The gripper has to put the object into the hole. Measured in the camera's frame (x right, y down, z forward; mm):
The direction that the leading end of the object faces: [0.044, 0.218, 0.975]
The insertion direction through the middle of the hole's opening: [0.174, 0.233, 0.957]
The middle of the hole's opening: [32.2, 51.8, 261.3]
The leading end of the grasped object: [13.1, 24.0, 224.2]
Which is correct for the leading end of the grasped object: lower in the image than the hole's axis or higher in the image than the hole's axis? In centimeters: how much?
Higher, 1.82 cm
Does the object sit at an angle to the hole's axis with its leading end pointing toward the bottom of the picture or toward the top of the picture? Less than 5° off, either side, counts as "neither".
neither
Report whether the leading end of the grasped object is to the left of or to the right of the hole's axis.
Left
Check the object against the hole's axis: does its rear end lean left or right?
Right
